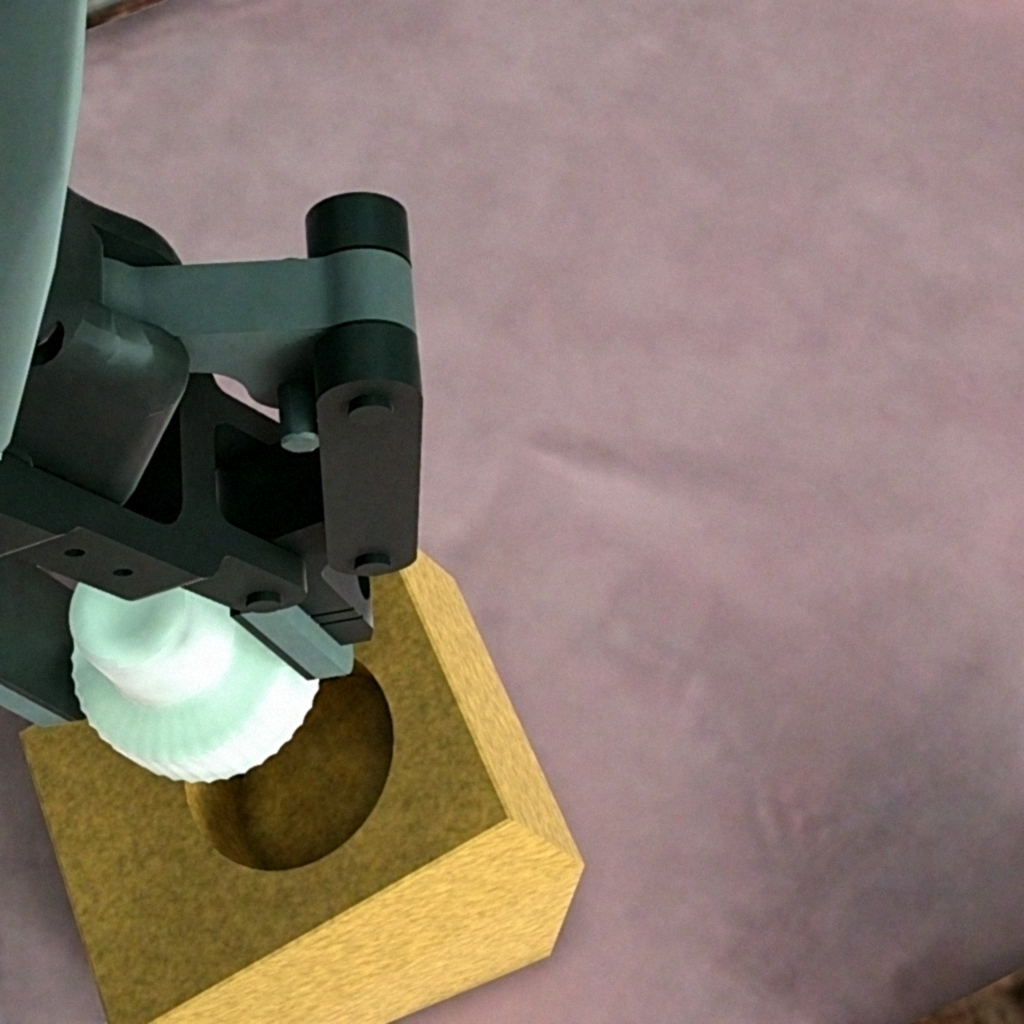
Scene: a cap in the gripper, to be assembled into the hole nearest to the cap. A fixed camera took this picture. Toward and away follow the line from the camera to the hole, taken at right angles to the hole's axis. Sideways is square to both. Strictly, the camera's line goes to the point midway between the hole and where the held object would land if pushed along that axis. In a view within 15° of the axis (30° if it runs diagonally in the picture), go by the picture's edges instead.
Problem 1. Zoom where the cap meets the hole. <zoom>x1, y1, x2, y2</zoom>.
<zoom>10, 434, 600, 1024</zoom>
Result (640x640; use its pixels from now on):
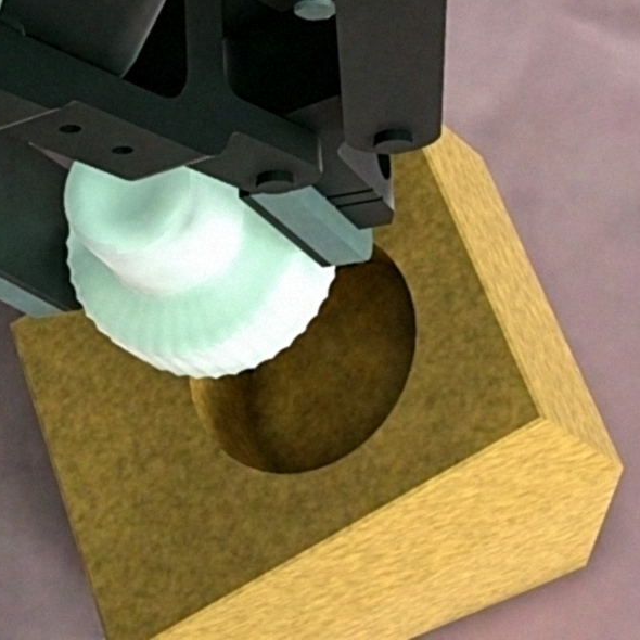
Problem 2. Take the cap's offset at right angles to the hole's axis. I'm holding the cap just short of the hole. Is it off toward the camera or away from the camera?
It's off away from the camera.
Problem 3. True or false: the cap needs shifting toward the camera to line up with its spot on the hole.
True
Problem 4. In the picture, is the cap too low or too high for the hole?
It's too high in the picture.
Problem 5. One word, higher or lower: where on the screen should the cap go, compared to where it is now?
lower
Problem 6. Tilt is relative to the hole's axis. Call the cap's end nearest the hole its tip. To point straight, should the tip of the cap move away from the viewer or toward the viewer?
toward
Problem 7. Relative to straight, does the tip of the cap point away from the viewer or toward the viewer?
away
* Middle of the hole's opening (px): (300, 347)
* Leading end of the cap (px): (220, 253)
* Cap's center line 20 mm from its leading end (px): (165, 214)
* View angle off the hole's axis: 32°
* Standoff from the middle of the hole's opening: 26 mm
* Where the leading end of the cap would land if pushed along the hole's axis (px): (300, 300)
